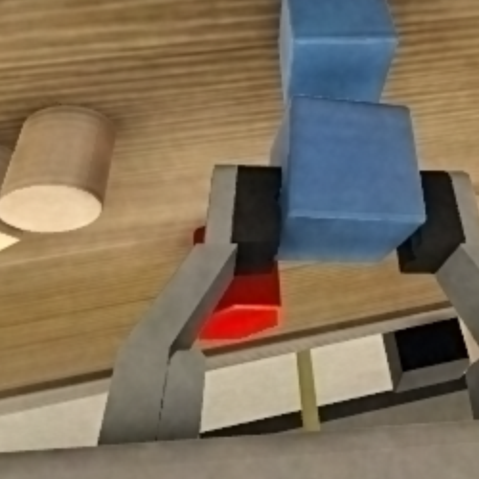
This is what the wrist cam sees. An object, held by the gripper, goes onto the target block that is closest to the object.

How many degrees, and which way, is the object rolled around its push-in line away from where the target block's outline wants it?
8° clockwise.
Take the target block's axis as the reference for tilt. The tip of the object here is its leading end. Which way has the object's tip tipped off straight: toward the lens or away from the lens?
Toward the lens, by 4°.
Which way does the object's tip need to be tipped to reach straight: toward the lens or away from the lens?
Away from the lens, by 4°.
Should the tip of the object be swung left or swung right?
It should be swung left.
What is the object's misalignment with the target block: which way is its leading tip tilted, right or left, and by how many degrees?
Right, 7 degrees
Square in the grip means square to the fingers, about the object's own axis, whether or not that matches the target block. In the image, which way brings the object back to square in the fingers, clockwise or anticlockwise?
anticlockwise
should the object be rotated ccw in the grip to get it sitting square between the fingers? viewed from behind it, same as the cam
yes
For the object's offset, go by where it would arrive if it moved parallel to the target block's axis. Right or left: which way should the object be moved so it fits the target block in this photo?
right
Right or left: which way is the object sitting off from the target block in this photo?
left
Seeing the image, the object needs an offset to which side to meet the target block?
The right
